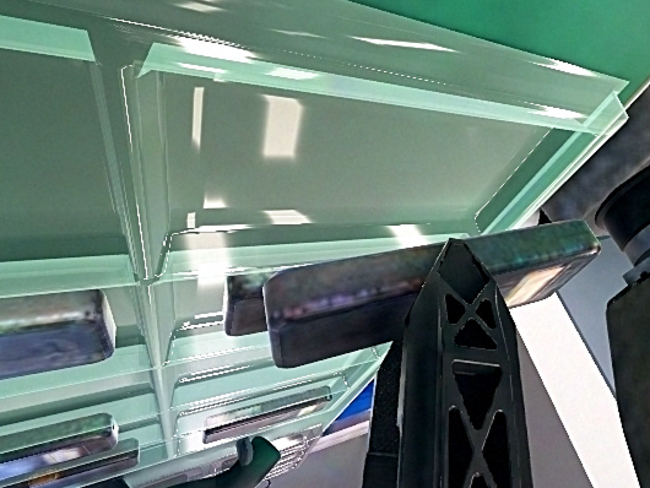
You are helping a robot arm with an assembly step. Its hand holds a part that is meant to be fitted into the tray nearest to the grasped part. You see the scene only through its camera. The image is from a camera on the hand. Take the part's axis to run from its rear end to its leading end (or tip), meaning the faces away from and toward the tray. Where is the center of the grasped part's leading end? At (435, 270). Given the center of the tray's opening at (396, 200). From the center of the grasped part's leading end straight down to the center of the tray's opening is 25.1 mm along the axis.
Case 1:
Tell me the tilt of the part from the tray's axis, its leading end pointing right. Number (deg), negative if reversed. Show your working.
Leading end at (435, 270)
10 mm back along its center line: (445, 294)
If it were straight, that would be at (445, 294)
The difference has a component of 0.2 px left
At about 2.85 px/mm, that's 0.2 / 2.85 = 0.1 mm
Its rear end leans asin(0.1 / 10) = 1° that way, so its leading end points right
Answer: 1
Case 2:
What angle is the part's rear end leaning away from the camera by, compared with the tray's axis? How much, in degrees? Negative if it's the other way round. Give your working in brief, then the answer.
If it were straight, the part would be seen about 69° from end-on
It's seen about 68° from end-on
Its rear end leans 69 - 68 = 1° closer to the camera, so its leading end points farther from the camera
Answer: -1
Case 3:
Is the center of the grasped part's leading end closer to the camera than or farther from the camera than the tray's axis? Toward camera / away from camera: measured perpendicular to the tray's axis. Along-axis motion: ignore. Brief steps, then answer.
Leading end at (435, 270), tray at (396, 200)
Gap along the axis ≈ 25.1 mm
Pushed straight in, it lands at (413, 214)
Its miss has a component of 19.9 px farther from the camera
Scale that way ≈ 1.38 px/mm
Offset = 19.9 / 1.38 = 14.4 mm
Answer: Farther
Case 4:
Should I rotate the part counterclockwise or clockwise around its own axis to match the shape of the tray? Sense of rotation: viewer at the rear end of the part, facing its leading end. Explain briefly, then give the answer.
Across its leading end, its midline runs from (268, 304) to (556, 245)
Matched to the tray, that would run from (270, 288) to (542, 258)
So it's rolled about 11° counterclockwise
Answer: Clockwise
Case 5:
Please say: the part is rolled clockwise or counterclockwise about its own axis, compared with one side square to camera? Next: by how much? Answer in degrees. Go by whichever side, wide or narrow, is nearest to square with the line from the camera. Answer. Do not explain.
25° clockwise
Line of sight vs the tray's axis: 57°
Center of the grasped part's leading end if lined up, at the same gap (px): (418, 259)
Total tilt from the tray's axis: 1°
